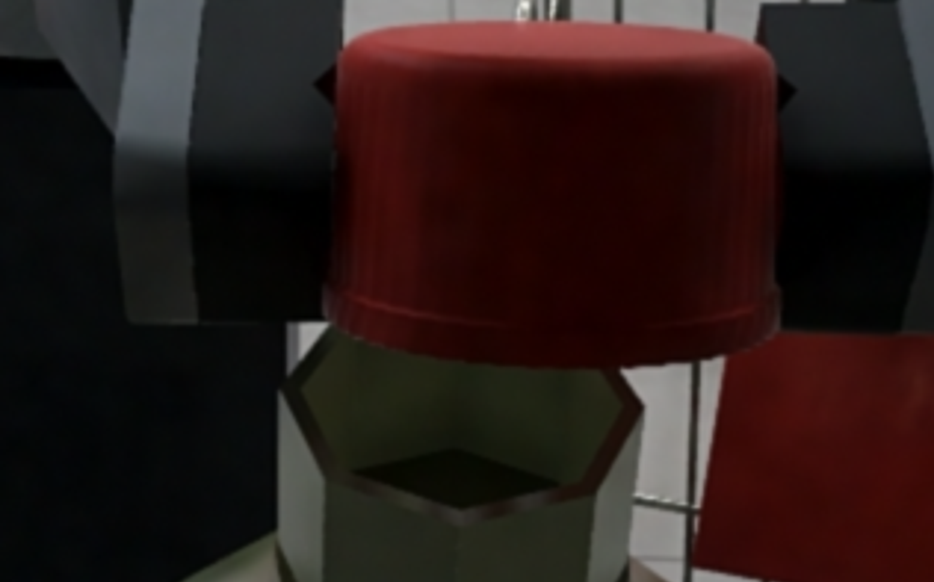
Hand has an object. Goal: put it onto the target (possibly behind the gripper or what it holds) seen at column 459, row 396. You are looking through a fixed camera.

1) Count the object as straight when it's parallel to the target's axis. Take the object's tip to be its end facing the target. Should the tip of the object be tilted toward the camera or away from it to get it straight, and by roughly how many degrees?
Away from the camera, 25.5°

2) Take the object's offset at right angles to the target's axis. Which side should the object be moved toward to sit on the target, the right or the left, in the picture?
left

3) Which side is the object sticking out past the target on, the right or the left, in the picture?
right

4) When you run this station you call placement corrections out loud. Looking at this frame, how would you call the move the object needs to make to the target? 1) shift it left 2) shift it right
1

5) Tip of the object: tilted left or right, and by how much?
Right by 2.7°

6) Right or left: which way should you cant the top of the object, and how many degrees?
Right, 2.7 degrees

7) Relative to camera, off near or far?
Far
